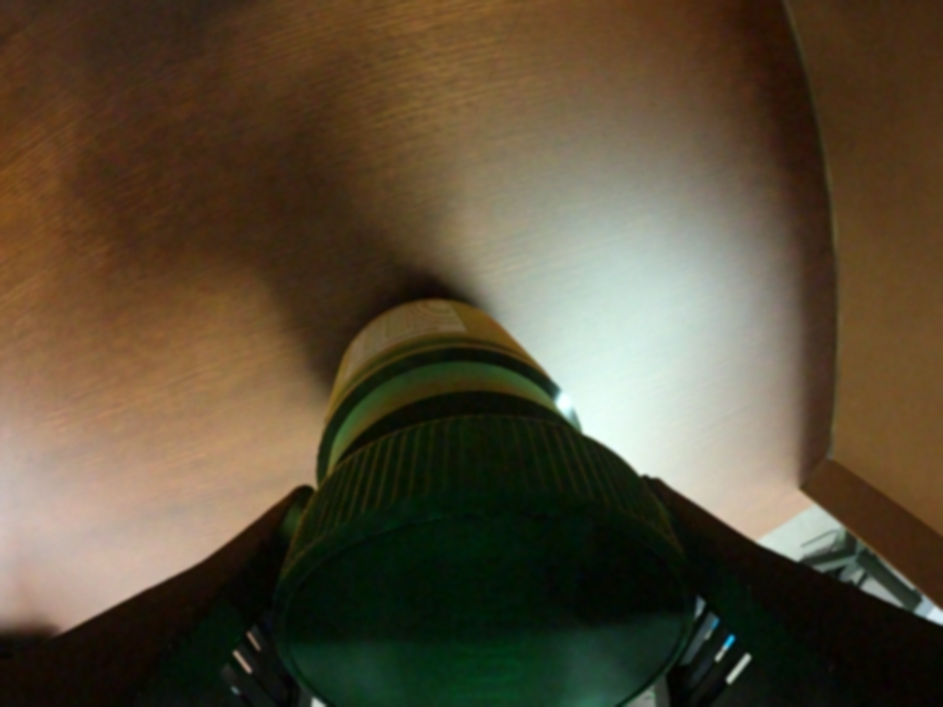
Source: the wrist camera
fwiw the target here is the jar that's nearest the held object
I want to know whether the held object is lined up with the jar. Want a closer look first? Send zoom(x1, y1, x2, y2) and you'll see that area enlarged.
zoom(280, 167, 820, 707)
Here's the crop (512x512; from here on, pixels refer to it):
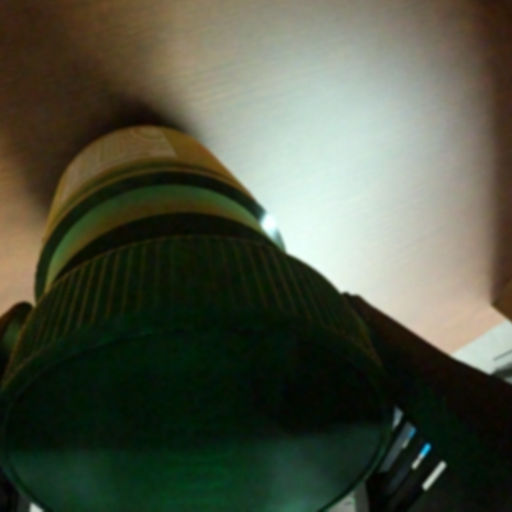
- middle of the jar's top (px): (177, 339)
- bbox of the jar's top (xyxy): [38, 212, 304, 428]
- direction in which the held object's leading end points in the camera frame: [-0.03, -0.32, 0.95]
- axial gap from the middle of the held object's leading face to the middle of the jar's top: 15.4 mm
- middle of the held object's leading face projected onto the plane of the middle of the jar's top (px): (178, 342)
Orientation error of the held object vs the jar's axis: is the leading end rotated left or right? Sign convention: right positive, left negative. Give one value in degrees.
+8
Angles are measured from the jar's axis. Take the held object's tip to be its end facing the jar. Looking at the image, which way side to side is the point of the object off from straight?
Right
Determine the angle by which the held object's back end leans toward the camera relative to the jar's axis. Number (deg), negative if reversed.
0
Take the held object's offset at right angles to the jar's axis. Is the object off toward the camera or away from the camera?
away from the camera
